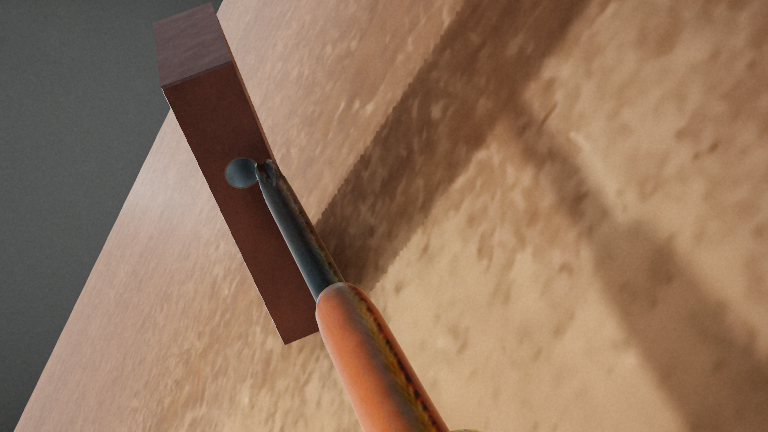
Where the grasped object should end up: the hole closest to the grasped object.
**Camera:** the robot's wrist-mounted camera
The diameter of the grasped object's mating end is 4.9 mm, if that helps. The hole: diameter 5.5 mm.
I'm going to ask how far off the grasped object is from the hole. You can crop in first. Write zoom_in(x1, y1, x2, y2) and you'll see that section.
zoom_in(140, 70, 350, 280)
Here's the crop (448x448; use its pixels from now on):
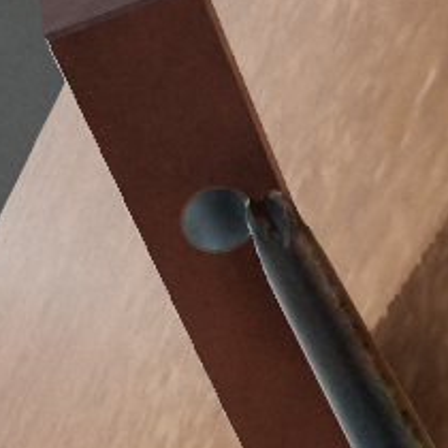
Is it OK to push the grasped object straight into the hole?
Not yet. Swing the grasped object's back end 5° left and 5° to the near side, pivoting on its leading end. Shift the grasped object 3.8 mm left and 1.2 mm to the far side. Then guide it straight in.
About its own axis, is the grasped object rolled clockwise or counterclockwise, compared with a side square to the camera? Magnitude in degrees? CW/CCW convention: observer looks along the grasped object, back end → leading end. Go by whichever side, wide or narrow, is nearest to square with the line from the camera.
clockwise, 4°
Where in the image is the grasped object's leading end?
(264,205)
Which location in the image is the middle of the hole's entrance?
(218,219)
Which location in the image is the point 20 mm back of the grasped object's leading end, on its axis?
(337,343)
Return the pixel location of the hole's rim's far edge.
(227,247)
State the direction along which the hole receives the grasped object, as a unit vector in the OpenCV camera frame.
[-0.28, -0.50, 0.82]
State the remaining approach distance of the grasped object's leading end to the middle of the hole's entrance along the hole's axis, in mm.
2.1 mm
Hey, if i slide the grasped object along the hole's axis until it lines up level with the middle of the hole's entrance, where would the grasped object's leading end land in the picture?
(260,193)
